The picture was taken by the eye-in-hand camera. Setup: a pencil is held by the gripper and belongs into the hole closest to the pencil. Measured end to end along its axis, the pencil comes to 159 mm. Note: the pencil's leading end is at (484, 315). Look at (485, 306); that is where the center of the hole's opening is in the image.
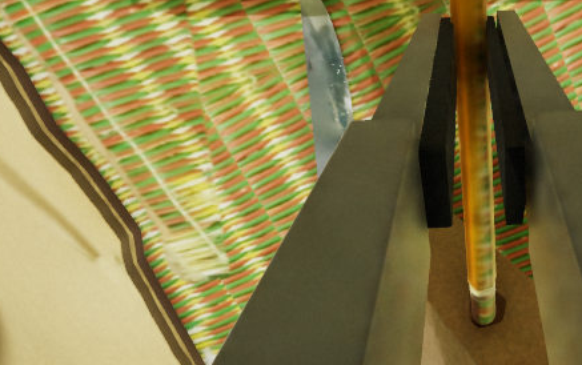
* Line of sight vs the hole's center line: 42°
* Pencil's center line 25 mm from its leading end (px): (480, 247)
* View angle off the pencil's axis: 36°
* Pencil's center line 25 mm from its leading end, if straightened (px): (480, 240)
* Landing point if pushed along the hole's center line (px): (484, 320)
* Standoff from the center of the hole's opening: 1.8 mm
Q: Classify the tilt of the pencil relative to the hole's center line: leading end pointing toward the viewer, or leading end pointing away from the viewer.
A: Away
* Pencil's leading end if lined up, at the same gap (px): (484, 301)
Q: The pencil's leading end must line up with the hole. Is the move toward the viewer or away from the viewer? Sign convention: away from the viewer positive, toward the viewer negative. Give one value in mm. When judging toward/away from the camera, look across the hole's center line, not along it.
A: 4.3
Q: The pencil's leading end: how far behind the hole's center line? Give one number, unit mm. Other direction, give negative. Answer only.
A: -4.3
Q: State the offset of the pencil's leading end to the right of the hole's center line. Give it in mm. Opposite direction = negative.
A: -0.4
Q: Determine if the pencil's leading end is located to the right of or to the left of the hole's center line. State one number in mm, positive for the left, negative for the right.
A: 0.4
